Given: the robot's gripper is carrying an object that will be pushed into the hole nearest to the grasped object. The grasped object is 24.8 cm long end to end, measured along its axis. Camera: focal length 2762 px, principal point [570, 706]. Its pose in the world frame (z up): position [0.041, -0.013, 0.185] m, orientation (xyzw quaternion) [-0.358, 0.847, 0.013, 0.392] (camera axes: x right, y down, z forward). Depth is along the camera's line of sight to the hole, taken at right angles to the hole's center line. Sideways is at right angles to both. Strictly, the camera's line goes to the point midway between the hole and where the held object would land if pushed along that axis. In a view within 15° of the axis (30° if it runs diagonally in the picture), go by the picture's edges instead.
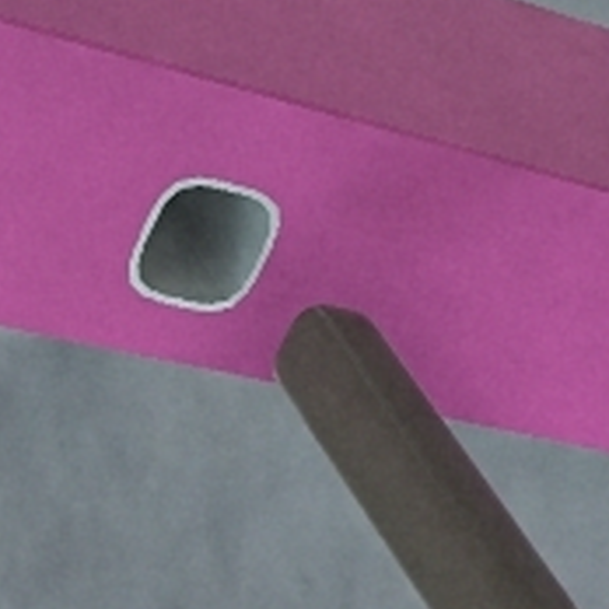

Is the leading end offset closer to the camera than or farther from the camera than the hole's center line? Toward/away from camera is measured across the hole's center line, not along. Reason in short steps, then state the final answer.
Leading end at [319, 342], hole at [204, 245]
Gap along the axis ≈ 8.1 mm
Pushed straight in, it lands at [268, 270]
Its miss has a component of 56.3 px farther from the camera
Scale that way ≈ 13.72 px/mm
Offset = 56.3 / 13.72 = 4.1 mm
Answer: farther
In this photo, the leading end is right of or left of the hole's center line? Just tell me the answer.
right
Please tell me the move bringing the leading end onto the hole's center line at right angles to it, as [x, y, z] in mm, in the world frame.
[0.0, 0.4, 4.7]
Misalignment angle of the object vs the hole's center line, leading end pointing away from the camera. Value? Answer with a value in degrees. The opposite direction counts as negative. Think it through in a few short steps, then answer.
Leading end at [319, 342]
20 mm back along its center line: [462, 550]
If it were straight, that would be at [462, 544]
The difference has a component of 4.9 px farther from the camera
At about 13.39 px/mm, that's 4.9 / 13.39 = 0.4 mm
Its tail end leans asin(0.4 / 20) = 1° that way, so its leading end points closer to the camera
Answer: -1
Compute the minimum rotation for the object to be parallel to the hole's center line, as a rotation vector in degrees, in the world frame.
[0, 1, 1]
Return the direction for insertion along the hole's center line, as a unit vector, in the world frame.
[1.00, 0.00, 0.00]
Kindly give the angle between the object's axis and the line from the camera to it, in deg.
41 degrees
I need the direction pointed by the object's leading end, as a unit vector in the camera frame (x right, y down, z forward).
[-0.44, -0.63, 0.64]
